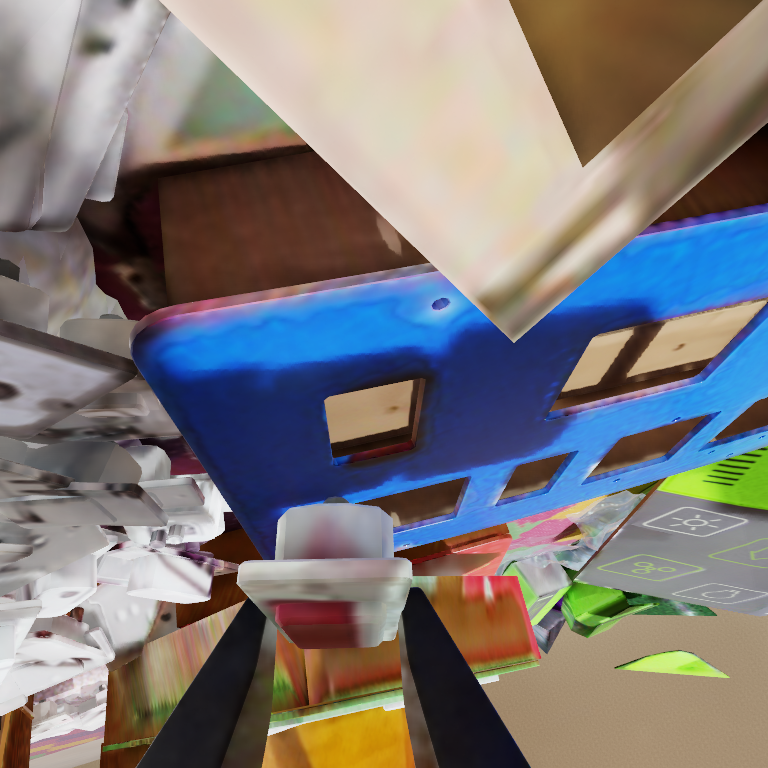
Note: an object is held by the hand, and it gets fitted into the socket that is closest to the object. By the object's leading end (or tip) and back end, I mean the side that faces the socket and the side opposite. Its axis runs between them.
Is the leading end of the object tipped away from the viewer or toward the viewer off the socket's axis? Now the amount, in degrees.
away, 2°
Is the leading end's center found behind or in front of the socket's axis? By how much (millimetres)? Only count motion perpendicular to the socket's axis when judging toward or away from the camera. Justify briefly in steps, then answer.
Leading end at (337, 513), socket at (374, 426)
Gap along the axis ≈ 17.6 mm
Pushed straight in, it lands at (320, 432)
Its miss has a component of 7.2 px toward the viewer
Scale that way ≈ 2.1 px/mm
Offset = 7.2 / 2.1 = 3.4 mm
So: in front, 3.4 mm
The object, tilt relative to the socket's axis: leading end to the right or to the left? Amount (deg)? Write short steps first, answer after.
Leading end at (337, 513)
20 mm back along its center line: (336, 626)
If it were straight, that would be at (362, 622)
The difference has a component of 25.3 px to the left
At about 5.86 px/mm, that's 25.3 / 5.86 = 4.3 mm
Its back end leans asin(4.3 / 20) = 12° that way, so its leading end points to the right
So: right, 12°
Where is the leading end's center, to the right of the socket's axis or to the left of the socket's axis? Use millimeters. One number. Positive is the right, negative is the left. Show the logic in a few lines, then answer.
Leading end at (337, 513), socket at (374, 426)
Gap along the axis ≈ 17.6 mm
Pushed straight in, it lands at (320, 432)
Its miss has a component of 54.5 px to the left
Scale that way ≈ 4.74 px/mm
Offset = 54.5 / 4.74 = 11.5 mm
So: -11.5
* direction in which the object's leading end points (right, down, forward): [-0.03, -0.84, 0.54]
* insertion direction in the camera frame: [-0.25, -0.83, 0.50]
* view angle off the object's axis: 71°
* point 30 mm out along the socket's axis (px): (413, 564)
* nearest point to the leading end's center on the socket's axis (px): (396, 503)
